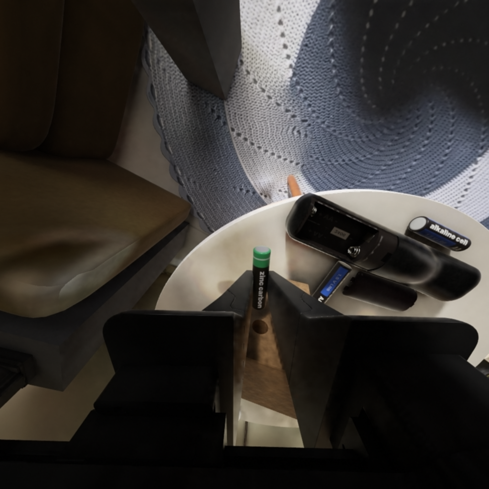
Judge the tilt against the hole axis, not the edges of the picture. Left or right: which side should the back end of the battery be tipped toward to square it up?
Right
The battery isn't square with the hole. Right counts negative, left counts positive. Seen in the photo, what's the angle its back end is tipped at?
6°
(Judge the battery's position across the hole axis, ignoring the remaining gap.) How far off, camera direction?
7 mm too far from the camera.
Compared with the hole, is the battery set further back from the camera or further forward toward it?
Further back
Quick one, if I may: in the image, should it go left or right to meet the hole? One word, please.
right
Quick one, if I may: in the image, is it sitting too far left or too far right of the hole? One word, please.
left
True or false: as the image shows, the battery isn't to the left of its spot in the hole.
False
